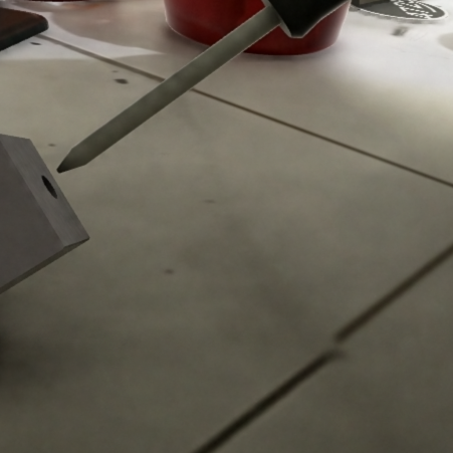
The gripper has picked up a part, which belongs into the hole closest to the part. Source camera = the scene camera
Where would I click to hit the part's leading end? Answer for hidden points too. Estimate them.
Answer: (57, 171)

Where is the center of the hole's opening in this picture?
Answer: (49, 186)

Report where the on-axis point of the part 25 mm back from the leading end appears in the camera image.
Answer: (146, 107)

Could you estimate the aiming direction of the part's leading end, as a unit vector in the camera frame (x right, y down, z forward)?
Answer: [-0.81, 0.59, -0.01]

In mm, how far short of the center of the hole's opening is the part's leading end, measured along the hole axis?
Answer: 3.0 mm

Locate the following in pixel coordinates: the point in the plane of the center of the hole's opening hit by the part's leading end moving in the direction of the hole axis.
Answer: (46, 178)

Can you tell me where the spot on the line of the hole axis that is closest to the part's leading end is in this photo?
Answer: (60, 180)

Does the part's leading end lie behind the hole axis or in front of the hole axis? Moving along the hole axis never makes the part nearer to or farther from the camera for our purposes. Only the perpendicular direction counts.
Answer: behind

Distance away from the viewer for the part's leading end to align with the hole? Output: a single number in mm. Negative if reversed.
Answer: -2.3
